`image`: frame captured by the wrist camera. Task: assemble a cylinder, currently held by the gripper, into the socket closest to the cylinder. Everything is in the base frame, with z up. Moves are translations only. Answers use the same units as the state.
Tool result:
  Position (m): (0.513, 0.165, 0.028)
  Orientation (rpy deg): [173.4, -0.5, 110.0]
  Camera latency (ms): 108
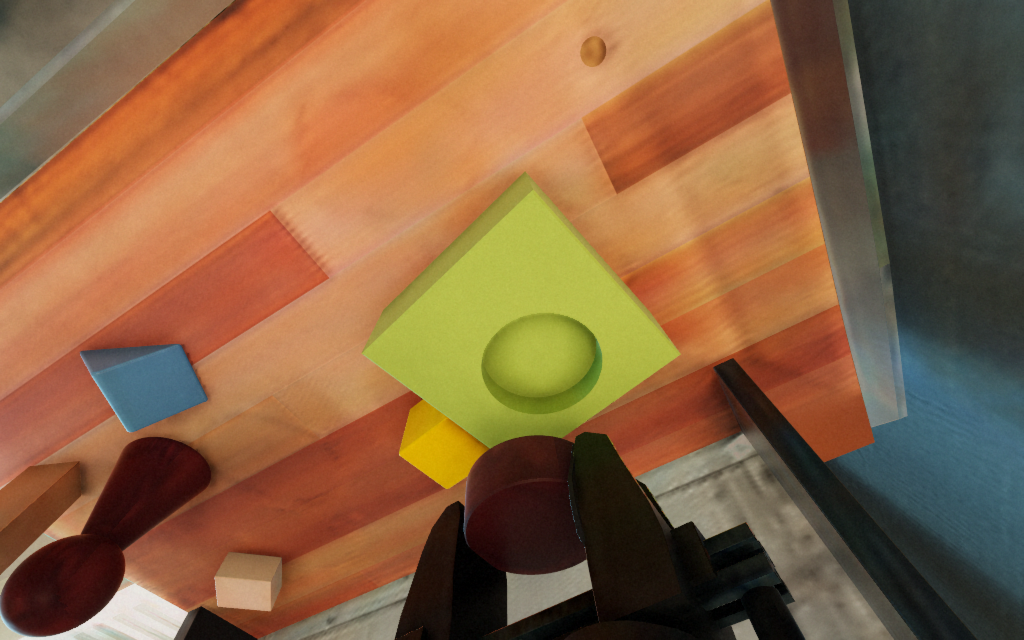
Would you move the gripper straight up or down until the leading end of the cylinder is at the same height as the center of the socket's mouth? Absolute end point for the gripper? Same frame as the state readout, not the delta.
(0.513, 0.165, -0.002)
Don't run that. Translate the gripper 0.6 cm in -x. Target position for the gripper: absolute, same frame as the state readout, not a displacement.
(0.507, 0.165, 0.028)
